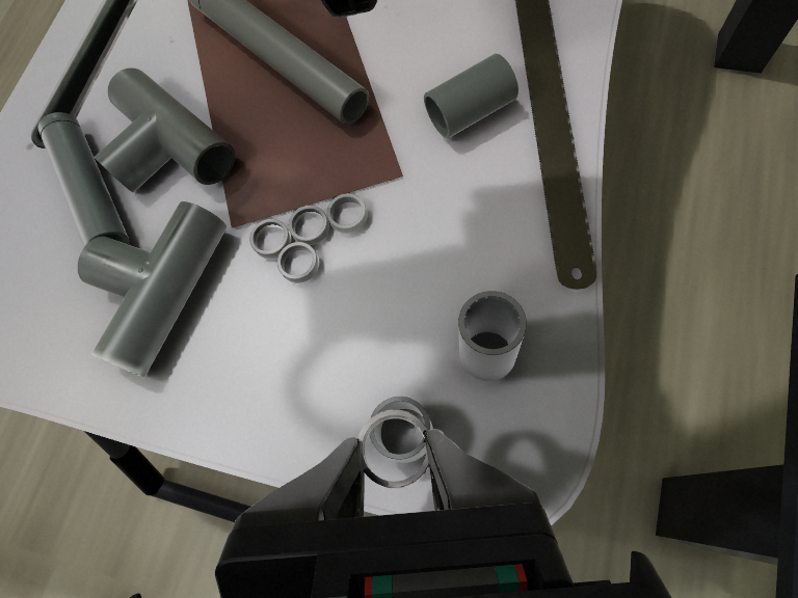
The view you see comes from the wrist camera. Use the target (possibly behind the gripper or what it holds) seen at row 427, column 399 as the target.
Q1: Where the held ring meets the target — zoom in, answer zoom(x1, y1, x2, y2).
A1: zoom(310, 380, 500, 570)
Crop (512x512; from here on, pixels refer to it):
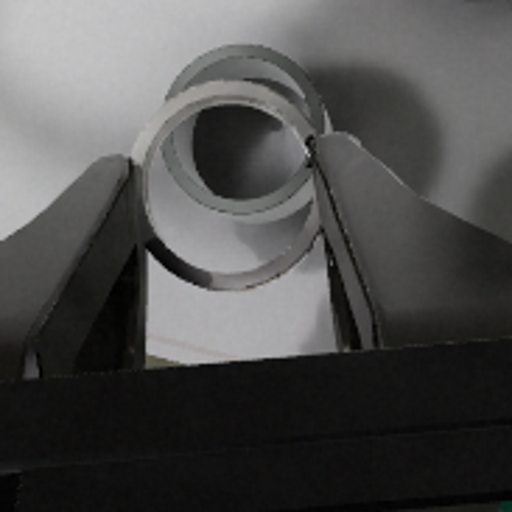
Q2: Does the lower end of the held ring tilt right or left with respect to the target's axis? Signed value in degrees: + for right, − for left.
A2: -4.0
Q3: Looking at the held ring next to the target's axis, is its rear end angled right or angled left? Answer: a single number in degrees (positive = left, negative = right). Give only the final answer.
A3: -4.0
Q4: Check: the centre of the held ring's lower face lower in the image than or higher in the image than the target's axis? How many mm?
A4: lower, 12 mm
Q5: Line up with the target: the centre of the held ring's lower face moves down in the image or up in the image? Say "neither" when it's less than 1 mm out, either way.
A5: up
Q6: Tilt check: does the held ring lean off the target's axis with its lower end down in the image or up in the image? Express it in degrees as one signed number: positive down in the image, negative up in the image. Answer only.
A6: +0.4
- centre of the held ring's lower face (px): (231, 188)
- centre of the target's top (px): (241, 127)
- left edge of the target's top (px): (157, 128)
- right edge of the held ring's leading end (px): (330, 187)
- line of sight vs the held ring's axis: 5.8 deg
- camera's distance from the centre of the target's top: 24.1 cm
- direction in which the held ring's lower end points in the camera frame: [0.04, 0.34, 0.94]
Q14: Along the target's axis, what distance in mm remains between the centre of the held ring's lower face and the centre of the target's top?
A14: Hard to tell from nearly end-on: probably 15 to 40 mm. A look from the side would help.
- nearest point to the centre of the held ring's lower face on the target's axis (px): (214, 98)
